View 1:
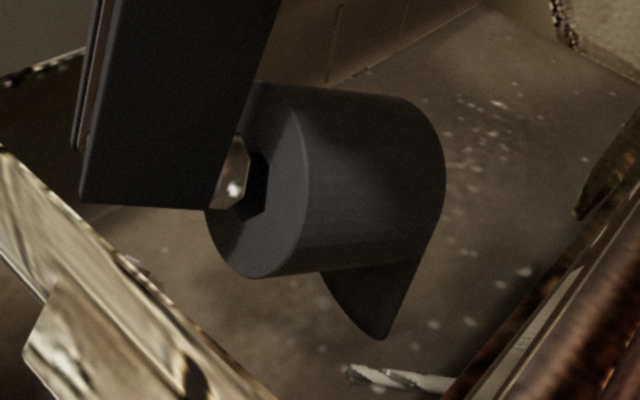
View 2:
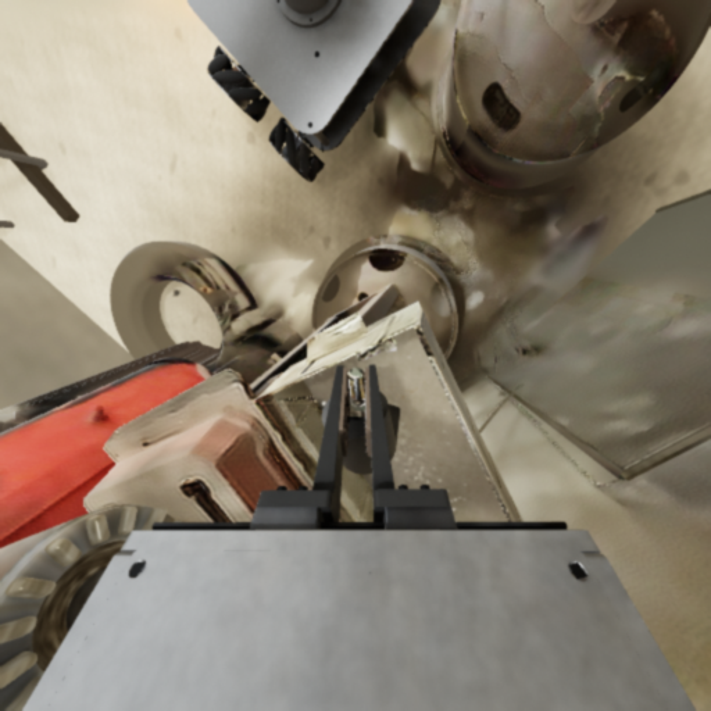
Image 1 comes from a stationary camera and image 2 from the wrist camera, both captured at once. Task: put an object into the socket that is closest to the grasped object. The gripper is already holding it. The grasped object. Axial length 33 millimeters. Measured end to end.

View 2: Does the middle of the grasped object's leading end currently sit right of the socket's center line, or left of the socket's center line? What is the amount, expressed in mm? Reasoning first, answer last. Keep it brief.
Leading end at (358, 407), socket at (354, 409)
Gap along the axis ≈ 1.3 mm
Pushed straight in, it lands at (358, 408)
Its miss has a component of 4.5 px right
Scale that way ≈ 1.47 px/mm
Offset = 4.5 / 1.47 = 3.1 mm
Answer: 3.1 mm right
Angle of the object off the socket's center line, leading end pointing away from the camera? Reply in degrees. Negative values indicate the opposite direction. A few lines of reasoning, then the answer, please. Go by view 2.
Leading end at (358, 407)
30 mm back along its center line: (356, 375)
If it were straight, that would be at (348, 375)
The difference has a component of 2.1 px towards the camera
At about 1.09 px/mm, that's 2.1 / 1.09 = 1.9 mm
Its rear end leans asin(1.9 / 30) = 4° that way, so its leading end points away from the camera
Answer: 4
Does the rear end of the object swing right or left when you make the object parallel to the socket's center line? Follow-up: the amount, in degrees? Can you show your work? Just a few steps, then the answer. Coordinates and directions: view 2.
Leading end at (358, 407)
30 mm back along its center line: (356, 375)
If it were straight, that would be at (348, 375)
The difference has a component of 7.6 px right
At about 1.65 px/mm, that's 7.6 / 1.65 = 4.6 mm
Its rear end leans asin(4.6 / 30) = 9° that way, so its leading end points left
Answer: 9° left
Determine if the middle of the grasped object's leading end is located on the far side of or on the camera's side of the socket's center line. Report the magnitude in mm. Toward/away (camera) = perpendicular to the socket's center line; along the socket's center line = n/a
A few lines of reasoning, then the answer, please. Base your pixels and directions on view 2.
View 2: leading end at (358, 407), socket at (354, 409)
View 1: leading end at (235, 171), socket at (246, 180)
Let g be the gap along the axis, d the offset away from view 2's camera, and s the offset to the right in view 2
s ≈ 3.1 mm
In view 2 it looks 0.1 mm out along the axis: 0.67 g + 0.74 d - 0.01 s = 0.1
In view 1 it looks -2.0 mm across the axis (down is positive): 0.94 d - 0.33 s = -2.0
Solving: g = 1.3 mm, d = -1.0 mm
Answer: 1.0 mm to the camera's side
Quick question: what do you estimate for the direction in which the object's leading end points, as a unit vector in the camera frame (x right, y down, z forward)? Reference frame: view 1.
[0.85, 0.09, 0.52]
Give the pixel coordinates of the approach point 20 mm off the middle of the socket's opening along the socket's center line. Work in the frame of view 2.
(347, 389)
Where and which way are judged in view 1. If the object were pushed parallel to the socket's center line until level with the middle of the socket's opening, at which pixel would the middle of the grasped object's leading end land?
(240, 171)
